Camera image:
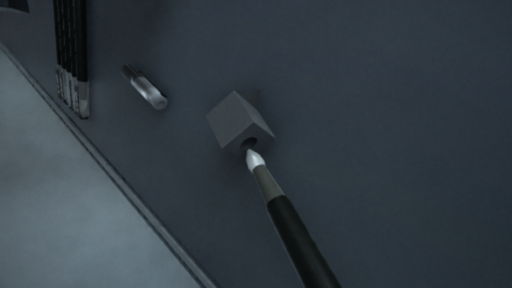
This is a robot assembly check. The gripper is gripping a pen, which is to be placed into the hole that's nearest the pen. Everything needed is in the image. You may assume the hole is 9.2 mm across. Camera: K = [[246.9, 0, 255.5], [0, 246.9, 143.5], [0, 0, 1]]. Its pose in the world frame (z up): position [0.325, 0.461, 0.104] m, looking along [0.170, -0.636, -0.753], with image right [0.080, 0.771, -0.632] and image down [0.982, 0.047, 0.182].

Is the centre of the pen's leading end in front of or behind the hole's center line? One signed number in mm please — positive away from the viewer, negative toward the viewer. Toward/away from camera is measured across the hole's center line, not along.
+2.5
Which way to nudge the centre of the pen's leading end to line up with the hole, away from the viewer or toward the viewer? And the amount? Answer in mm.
2.5 mm toward
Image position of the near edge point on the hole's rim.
(246, 139)
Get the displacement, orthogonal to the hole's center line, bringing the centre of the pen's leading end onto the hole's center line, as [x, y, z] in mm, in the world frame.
[-2.2, 1.8, 0.7]
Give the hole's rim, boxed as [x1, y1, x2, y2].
[239, 137, 257, 149]
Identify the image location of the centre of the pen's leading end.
(248, 150)
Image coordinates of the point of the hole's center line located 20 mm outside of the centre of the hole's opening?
(267, 176)
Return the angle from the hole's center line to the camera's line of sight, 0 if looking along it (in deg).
58
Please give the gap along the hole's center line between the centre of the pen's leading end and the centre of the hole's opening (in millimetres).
2.0
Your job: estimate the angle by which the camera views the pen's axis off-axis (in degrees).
49
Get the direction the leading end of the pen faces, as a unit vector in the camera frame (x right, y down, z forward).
[-0.38, -0.64, 0.67]
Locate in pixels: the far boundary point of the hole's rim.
(251, 147)
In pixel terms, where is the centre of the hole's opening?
(248, 143)
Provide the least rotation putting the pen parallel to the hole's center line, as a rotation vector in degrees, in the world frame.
[-5, 7, -6]
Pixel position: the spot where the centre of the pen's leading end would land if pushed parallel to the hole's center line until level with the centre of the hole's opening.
(247, 147)
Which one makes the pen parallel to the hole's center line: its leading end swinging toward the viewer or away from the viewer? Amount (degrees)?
10° toward
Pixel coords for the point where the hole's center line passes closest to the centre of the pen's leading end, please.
(250, 146)
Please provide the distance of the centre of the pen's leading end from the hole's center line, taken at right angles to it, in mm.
2.9
